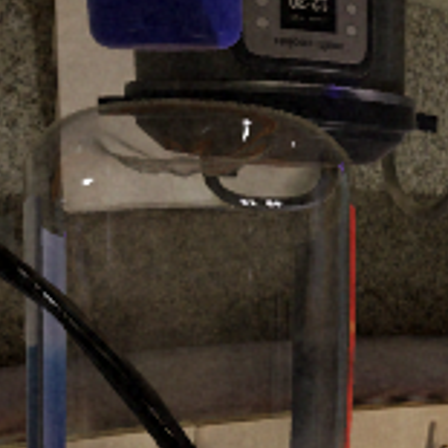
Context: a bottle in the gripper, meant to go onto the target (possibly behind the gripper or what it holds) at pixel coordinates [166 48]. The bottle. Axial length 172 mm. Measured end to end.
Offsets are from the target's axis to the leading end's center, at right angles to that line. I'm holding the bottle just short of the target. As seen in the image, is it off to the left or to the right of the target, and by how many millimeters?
To the right, 3.1 mm
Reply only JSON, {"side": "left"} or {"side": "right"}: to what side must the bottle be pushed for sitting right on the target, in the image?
{"side": "left"}
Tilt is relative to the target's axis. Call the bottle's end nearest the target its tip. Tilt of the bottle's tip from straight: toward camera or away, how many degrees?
Away, 20.0°
